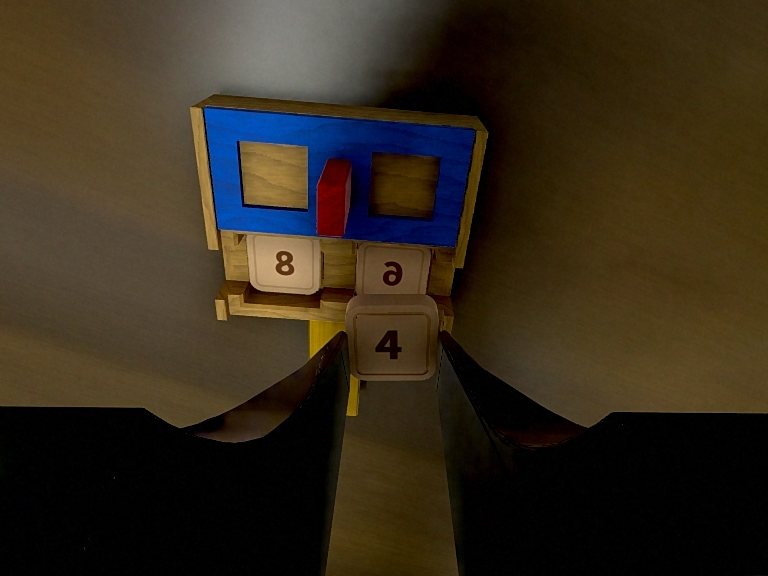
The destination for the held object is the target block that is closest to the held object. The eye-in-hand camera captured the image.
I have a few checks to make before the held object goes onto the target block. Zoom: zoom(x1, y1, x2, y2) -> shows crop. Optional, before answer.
zoom(290, 200, 470, 380)
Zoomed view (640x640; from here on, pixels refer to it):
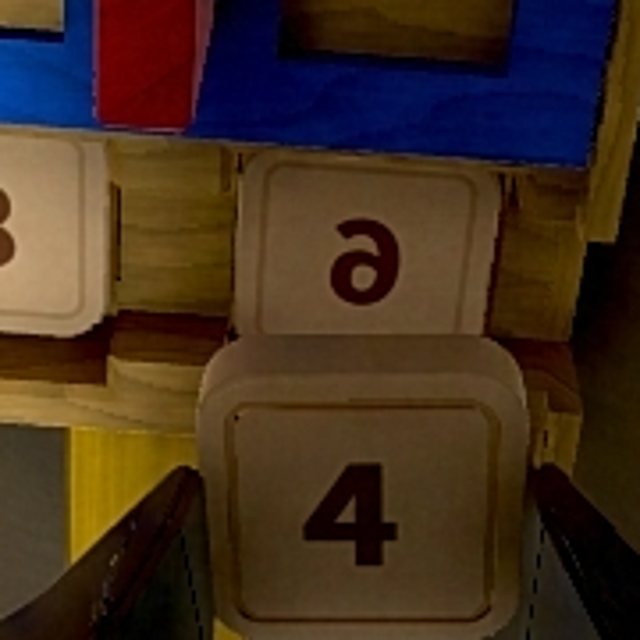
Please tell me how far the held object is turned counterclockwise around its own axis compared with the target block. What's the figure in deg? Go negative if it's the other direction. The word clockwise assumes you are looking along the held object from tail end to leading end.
5.3
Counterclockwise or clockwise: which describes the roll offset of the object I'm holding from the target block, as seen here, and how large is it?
Counterclockwise, 5.3°.
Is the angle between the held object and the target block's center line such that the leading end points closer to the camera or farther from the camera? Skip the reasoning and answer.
Farther
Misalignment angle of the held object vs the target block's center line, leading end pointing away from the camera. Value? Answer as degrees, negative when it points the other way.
3.9
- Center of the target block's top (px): (363,261)
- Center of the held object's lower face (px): (363,468)
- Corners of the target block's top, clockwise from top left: (239,134), (509,154), (477,378), (228,360)
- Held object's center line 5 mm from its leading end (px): (362,499)
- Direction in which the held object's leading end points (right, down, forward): [0.02, -0.47, 0.89]
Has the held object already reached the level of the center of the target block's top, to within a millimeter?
No
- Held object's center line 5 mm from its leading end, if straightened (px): (363,502)
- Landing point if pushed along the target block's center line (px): (363,260)
